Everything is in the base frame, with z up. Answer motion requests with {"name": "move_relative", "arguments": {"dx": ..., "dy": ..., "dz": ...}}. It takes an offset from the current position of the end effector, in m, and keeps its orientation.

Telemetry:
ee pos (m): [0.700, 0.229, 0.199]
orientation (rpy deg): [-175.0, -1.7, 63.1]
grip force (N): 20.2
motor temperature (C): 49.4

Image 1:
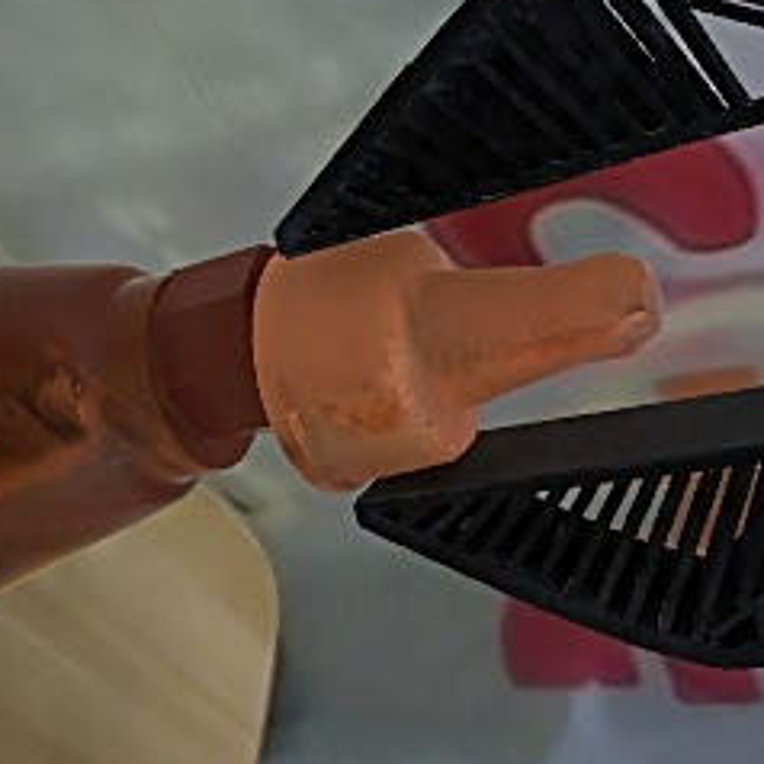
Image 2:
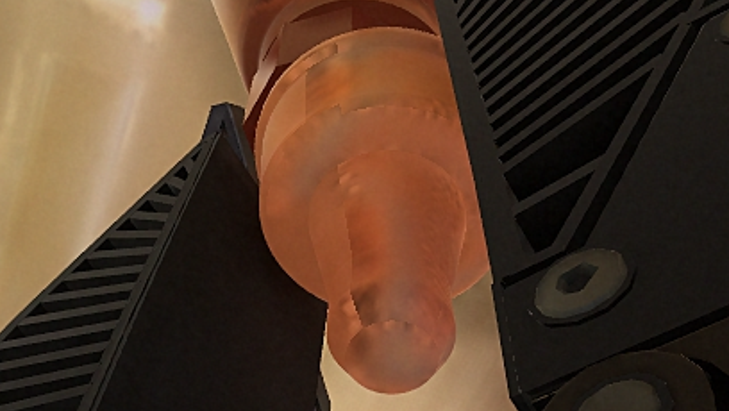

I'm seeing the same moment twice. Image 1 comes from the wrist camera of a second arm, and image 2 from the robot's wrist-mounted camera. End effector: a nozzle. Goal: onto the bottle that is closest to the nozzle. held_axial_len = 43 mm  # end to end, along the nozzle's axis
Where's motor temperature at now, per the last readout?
49.4 C

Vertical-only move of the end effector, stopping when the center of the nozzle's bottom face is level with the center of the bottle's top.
{"name": "move_relative", "arguments": {"dx": 0.000, "dy": 0.000, "dz": -0.003}}
